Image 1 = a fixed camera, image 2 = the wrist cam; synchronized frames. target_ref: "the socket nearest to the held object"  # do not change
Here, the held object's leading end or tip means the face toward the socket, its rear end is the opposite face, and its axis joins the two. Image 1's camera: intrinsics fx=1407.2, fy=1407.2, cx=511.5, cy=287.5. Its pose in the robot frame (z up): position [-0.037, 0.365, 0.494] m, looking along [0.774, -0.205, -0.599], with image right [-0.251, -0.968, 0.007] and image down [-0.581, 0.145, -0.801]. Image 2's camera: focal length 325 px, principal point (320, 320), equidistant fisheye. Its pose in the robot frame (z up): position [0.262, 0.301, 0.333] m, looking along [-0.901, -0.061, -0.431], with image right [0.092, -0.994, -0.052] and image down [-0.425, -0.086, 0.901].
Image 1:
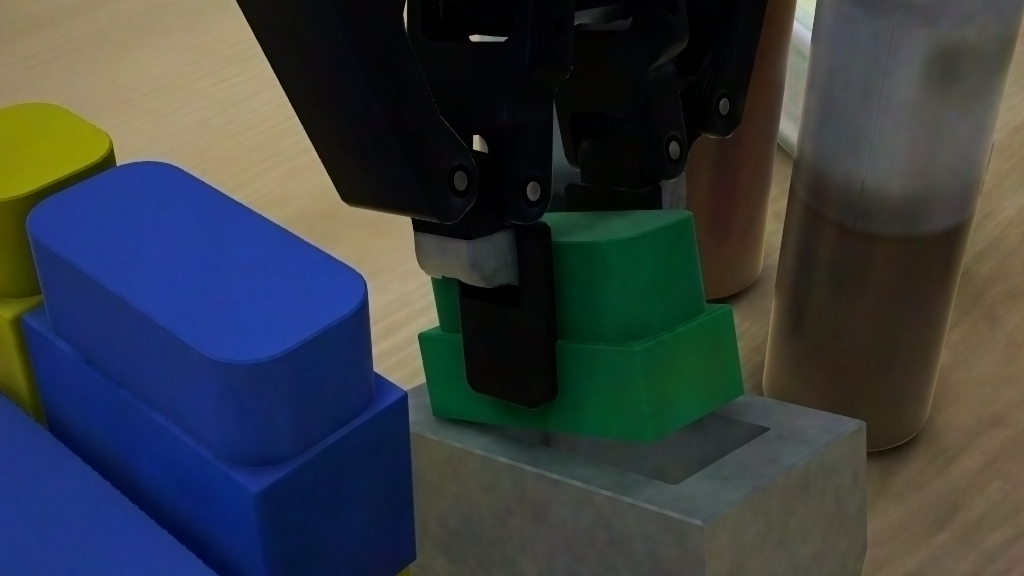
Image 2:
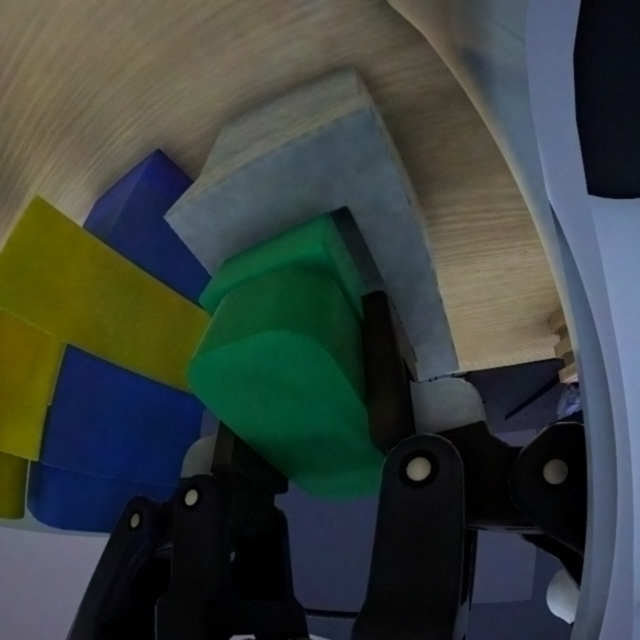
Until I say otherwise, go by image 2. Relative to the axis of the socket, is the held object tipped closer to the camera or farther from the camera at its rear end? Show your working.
Leading end at (326, 328)
30 mm back along its center line: (319, 412)
If it were straight, that would be at (326, 421)
The difference has a component of 7.9 px closer to the camera
At about 2.09 px/mm, that's 7.9 / 2.09 = 3.8 mm
Its rear end leans asin(3.8 / 30) = 7° that way, so its leading end points farther from the camera
=> Closer

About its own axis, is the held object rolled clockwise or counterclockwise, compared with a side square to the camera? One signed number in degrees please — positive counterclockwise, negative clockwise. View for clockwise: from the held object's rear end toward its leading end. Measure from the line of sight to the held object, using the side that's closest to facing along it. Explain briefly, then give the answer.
Across its leading end, its midline runs from (280, 344) to (377, 311)
Square to the camera, that would run from (273, 324) to (379, 333)
So it's rolled about 29° counterclockwise
=> 29

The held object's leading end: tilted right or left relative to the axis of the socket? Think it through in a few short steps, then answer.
Leading end at (326, 328)
30 mm back along its center line: (319, 412)
If it were straight, that would be at (326, 421)
The difference has a component of 6.1 px left
At about 4.42 px/mm, that's 6.1 / 4.42 = 1.4 mm
Its rear end leans asin(1.4 / 30) = 3° that way, so its leading end points right
=> Right

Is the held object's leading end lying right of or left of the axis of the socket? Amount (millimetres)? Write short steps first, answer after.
Leading end at (326, 328), socket at (340, 317)
Gap along the axis ≈ 4.7 mm
Pushed straight in, it lands at (326, 317)
Its miss has a component of 13.5 px left
Scale that way ≈ 3.34 px/mm
Offset = 13.5 / 3.34 = 4.0 mm
=> Left, 4.0 mm

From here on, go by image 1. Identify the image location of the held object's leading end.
(582, 405)

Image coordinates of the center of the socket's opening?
(601, 421)

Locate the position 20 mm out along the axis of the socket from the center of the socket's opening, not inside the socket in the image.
(595, 333)

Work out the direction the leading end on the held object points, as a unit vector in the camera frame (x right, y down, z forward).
[0.17, 0.97, 0.19]

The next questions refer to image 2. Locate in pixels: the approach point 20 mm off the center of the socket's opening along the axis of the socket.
(342, 371)

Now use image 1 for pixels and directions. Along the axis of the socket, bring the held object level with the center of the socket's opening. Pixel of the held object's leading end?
(584, 425)

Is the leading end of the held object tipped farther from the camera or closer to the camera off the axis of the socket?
Closer

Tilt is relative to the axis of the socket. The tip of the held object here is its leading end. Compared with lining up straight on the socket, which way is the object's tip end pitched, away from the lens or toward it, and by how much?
Toward the lens, 6°

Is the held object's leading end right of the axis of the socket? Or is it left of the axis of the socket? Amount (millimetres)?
Left, 3.7 mm
